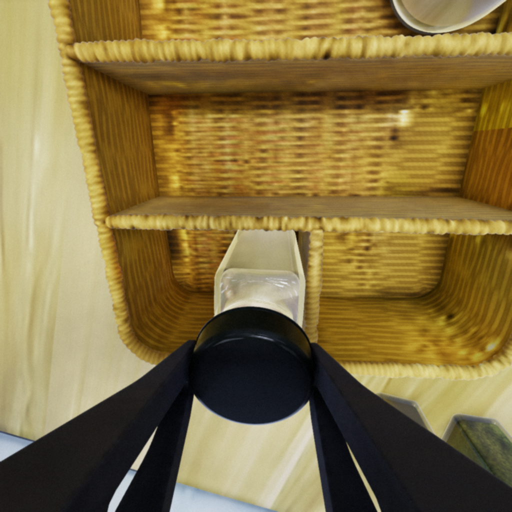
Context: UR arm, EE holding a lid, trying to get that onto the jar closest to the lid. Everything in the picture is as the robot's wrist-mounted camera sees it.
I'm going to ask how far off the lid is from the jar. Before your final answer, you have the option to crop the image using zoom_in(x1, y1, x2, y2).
zoom_in(170, 200, 380, 410)
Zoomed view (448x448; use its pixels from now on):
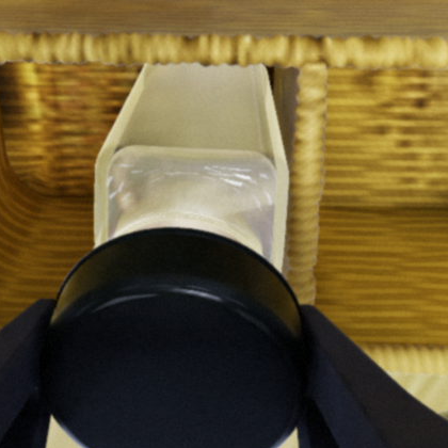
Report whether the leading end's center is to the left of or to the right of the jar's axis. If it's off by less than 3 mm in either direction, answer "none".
none
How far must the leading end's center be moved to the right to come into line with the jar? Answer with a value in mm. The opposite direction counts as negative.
0.2
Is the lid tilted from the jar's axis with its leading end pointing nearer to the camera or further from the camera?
nearer
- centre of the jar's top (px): (182, 296)
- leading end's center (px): (177, 330)
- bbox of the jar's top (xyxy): [84, 208, 281, 374]
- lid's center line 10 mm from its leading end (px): (172, 375)
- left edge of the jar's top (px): (83, 284)
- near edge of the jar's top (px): (192, 208)
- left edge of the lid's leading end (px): (54, 316)
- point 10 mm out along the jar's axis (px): (178, 331)
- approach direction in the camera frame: [0.06, -0.34, 0.94]
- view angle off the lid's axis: 43°
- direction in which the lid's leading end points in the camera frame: [0.07, -0.41, 0.91]
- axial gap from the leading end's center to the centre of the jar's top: 9.6 mm
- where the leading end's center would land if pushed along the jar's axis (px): (181, 297)
